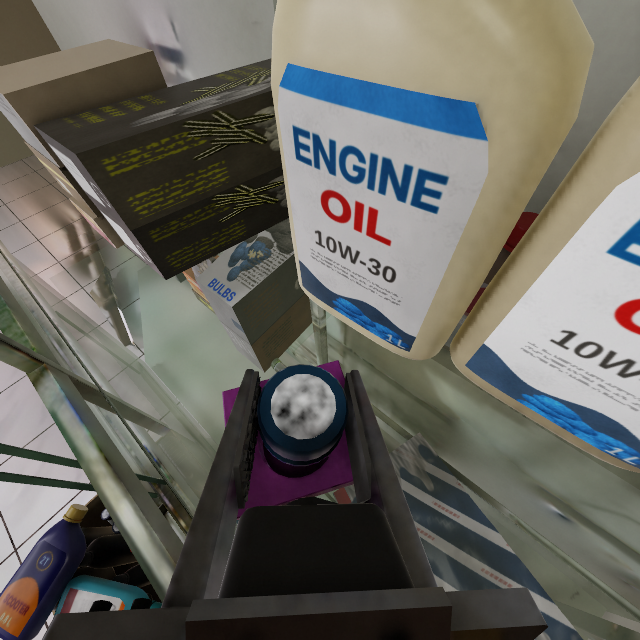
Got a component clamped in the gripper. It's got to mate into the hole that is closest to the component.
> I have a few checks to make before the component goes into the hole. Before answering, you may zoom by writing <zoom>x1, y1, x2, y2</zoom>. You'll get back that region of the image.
<zoom>250, 340, 400, 490</zoom>
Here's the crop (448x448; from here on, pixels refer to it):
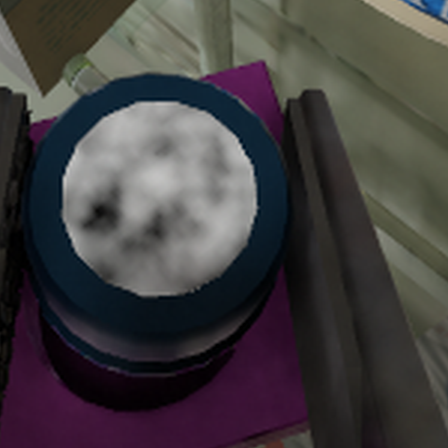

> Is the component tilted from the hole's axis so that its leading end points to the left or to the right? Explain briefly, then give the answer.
Leading end at (154, 237)
20 mm back along its center line: (158, 202)
If it were straight, that would be at (140, 199)
The difference has a component of 18.1 px to the right
At about 6.76 px/mm, that's 18.1 / 6.76 = 2.7 mm
Its tail end leans asin(2.7 / 20) = 8° that way, so its leading end points to the left
So: Left

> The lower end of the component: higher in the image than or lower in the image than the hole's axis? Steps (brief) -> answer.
Leading end at (154, 237), hole at (138, 279)
Gap along the axis ≈ 23.1 mm
Pushed straight in, it lands at (166, 271)
Its miss has a component of 7.0 px toward the top of the picture
Scale that way ≈ 5.55 px/mm
Offset = 7.0 / 5.55 = 1.3 mm
So: Higher
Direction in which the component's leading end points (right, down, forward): [-0.09, 0.54, 0.83]
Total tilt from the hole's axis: 8 degrees
